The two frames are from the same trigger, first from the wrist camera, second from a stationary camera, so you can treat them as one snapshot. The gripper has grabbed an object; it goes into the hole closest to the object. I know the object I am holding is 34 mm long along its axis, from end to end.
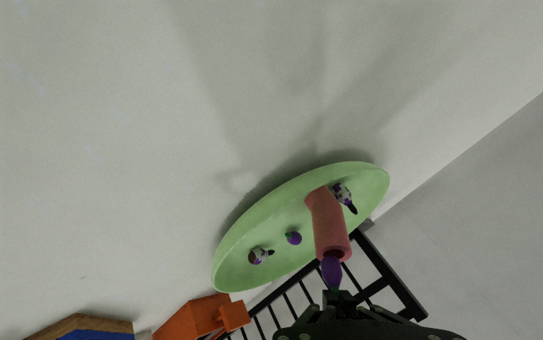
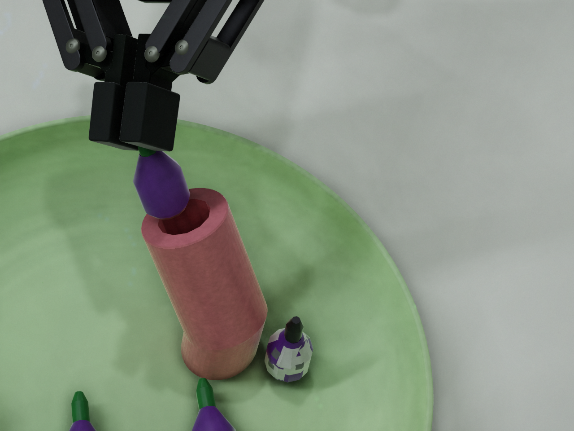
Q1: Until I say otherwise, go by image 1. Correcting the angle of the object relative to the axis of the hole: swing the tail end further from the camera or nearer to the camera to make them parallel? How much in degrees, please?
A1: 1 degree further
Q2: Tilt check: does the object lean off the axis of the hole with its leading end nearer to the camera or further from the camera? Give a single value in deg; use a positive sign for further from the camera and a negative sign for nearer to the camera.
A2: 1
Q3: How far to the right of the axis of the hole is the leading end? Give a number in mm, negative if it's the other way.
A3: -4.0
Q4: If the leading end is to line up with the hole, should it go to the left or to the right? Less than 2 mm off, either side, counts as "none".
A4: Right
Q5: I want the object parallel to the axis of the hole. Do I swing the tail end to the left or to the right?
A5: Left
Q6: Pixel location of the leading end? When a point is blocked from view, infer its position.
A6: (329,258)
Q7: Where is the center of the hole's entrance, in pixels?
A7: (333,254)
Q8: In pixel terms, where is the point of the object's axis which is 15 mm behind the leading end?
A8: (332,277)
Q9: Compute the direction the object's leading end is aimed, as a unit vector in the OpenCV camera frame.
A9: [0.01, -0.65, 0.76]
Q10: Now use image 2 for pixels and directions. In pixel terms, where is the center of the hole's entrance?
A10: (184,216)
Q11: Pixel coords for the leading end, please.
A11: (169,209)
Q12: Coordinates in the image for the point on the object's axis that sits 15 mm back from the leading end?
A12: (155,171)
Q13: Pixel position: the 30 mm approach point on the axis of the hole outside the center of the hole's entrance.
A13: (153,141)
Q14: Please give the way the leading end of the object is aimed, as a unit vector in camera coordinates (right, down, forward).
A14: [0.24, 0.77, 0.59]
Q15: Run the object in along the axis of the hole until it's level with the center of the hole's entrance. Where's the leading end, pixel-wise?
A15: (172,216)
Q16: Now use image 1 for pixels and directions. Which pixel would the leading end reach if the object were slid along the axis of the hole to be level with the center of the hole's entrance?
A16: (328,254)
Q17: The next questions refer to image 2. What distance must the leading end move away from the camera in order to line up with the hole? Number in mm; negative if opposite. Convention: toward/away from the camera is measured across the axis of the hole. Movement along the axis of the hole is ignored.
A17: -2.2
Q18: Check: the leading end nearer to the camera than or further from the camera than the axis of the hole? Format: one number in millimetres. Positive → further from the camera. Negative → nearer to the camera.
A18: 2.2
